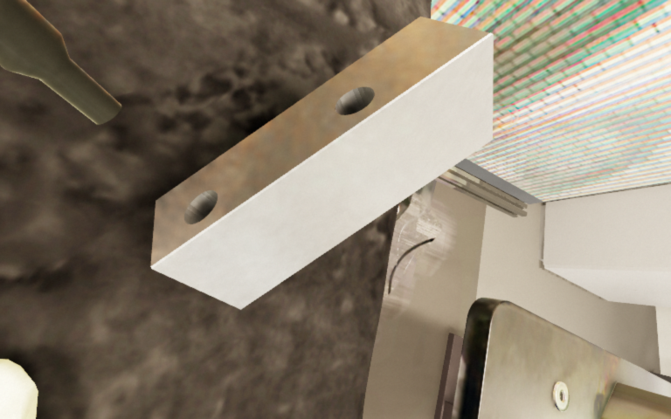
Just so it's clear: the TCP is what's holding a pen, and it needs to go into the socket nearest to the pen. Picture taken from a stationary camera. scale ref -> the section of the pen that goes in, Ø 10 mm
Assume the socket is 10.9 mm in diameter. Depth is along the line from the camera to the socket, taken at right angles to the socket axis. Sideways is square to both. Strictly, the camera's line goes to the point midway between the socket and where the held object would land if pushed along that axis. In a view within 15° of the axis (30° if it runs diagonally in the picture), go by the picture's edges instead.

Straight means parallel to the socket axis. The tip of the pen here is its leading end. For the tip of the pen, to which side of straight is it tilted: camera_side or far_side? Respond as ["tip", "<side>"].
["tip", "far_side"]

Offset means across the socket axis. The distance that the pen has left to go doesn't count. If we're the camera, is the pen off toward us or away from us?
away from us

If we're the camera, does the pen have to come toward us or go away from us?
toward us

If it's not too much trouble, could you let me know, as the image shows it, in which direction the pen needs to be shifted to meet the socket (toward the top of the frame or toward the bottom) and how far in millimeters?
Toward the bottom of the frame, 4 mm

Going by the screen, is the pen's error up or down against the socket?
The error is up on the screen.

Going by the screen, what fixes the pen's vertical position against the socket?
Bring it lower
